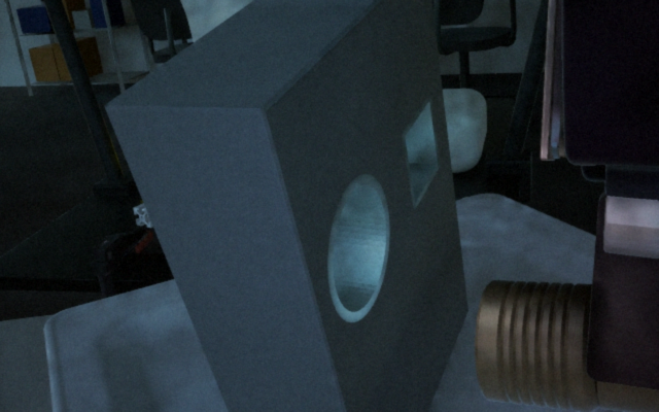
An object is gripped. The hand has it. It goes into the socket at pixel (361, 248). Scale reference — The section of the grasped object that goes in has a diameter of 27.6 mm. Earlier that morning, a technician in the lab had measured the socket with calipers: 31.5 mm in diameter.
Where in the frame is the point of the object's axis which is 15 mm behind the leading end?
(557, 344)

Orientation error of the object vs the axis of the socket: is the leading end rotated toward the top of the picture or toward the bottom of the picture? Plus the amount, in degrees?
5° down

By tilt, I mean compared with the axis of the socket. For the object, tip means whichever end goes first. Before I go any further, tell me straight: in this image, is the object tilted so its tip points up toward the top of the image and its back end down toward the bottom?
No

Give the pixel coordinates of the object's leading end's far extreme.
(504, 338)

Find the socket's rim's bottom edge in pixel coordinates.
(353, 311)

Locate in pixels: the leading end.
(490, 339)

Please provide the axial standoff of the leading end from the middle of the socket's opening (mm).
32.5

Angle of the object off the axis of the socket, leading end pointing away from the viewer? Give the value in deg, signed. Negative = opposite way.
2

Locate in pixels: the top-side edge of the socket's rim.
(370, 185)

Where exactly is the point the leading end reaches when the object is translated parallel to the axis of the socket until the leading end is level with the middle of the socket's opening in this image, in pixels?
(363, 318)

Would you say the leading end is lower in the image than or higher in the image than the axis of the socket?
lower

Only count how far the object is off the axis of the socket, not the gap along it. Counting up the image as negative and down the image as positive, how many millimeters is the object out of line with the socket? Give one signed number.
+17.3 mm

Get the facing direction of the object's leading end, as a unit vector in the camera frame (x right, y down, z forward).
[-0.89, 0.01, 0.46]

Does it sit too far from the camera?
Yes.

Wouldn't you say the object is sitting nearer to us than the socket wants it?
No

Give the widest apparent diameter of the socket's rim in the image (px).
127

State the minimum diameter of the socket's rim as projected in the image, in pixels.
51

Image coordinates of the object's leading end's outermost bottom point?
(488, 400)

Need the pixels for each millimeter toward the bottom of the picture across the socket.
4.0

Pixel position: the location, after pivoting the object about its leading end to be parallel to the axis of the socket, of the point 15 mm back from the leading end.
(557, 350)

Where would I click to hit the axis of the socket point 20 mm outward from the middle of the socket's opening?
(439, 257)
